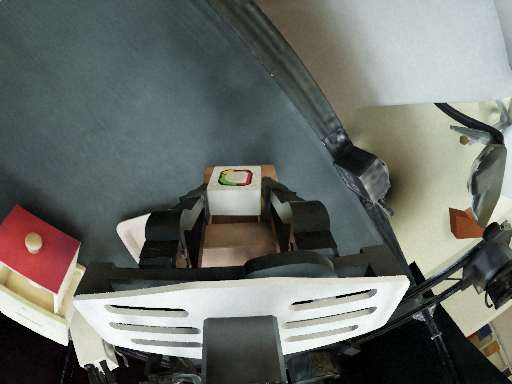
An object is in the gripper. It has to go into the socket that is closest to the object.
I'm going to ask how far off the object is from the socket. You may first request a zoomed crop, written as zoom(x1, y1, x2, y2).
zoom(180, 140, 280, 240)
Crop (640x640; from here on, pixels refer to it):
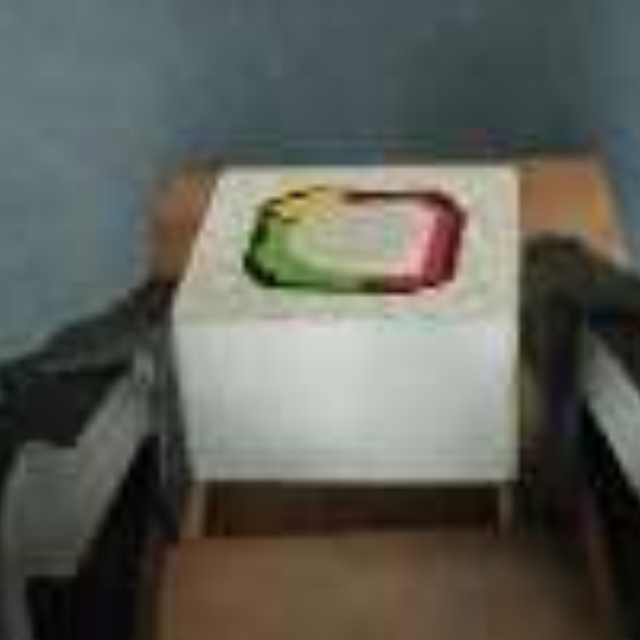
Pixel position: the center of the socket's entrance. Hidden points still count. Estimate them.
(345, 426)
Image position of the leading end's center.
(364, 394)
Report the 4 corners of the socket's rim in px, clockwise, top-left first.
(201, 340), (488, 326), (514, 525), (180, 540)
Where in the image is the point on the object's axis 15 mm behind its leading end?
(358, 287)
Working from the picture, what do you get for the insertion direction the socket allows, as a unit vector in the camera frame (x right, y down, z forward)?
[0.00, 0.80, 0.59]
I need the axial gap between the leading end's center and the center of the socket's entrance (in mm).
4.7
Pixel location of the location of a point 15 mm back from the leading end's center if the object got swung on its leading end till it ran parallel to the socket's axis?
(358, 293)
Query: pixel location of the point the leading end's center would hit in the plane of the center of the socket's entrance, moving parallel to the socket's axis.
(366, 424)
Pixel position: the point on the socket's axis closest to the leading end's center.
(343, 396)
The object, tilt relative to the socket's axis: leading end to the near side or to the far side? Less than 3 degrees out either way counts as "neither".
Near side
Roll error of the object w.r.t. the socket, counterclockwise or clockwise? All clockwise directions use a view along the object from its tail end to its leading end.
Clockwise
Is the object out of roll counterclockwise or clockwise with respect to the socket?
Clockwise
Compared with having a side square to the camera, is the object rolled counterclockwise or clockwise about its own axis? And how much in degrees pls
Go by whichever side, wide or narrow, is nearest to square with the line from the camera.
6 degrees clockwise
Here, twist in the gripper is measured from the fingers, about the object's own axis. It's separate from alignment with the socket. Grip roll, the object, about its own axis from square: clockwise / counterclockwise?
Clockwise
